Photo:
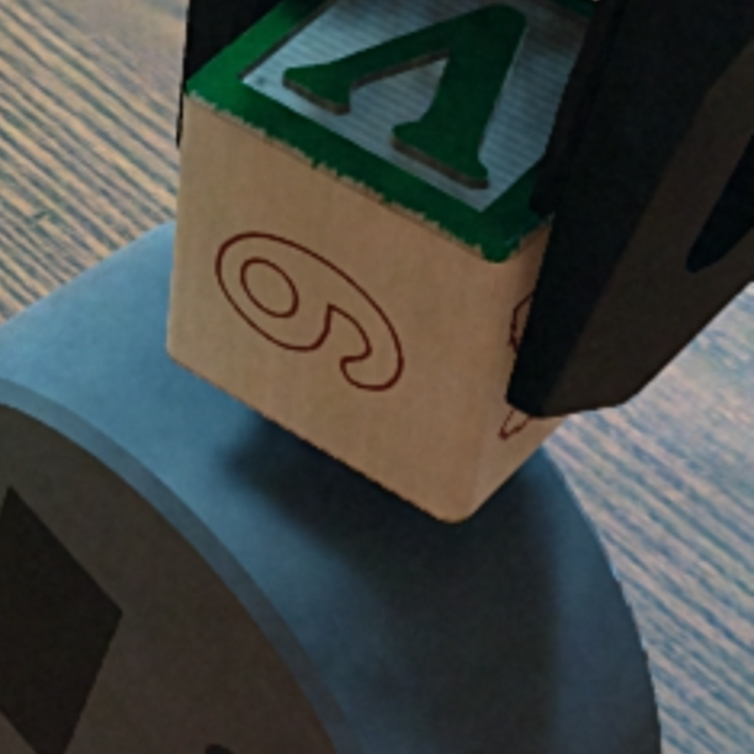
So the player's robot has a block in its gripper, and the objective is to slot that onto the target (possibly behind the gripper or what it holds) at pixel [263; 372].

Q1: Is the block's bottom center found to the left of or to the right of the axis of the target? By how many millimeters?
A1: Right, 11.8 mm
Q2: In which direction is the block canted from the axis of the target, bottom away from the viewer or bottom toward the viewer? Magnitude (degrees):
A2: Toward, 1 degree
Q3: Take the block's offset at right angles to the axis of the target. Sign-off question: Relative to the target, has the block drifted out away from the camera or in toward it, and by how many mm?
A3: In toward the camera, 6.7 mm
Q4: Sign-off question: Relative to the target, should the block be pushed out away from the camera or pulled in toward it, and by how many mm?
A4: Out away from the camera, 6.7 mm
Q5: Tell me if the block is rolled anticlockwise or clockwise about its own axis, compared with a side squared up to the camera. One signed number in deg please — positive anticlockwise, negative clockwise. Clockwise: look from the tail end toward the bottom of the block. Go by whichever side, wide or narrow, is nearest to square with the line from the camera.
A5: -29
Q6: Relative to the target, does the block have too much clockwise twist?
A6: No.
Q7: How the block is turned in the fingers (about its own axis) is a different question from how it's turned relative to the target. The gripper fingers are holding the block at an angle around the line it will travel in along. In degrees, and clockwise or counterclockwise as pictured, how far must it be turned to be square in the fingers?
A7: 8 degrees, clockwise
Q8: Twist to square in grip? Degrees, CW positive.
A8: +8°
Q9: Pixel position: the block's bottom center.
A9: (407, 343)
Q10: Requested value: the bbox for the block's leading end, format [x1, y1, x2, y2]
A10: [155, 171, 660, 535]
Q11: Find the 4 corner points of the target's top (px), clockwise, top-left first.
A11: (58, 407), (322, 233), (464, 338), (197, 523)
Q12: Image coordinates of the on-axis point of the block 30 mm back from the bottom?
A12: (448, 69)
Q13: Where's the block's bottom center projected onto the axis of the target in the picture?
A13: (270, 271)
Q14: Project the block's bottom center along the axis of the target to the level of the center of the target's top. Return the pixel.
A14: (395, 443)
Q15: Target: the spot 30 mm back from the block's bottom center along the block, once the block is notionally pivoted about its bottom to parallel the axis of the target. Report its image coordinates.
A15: (440, 72)
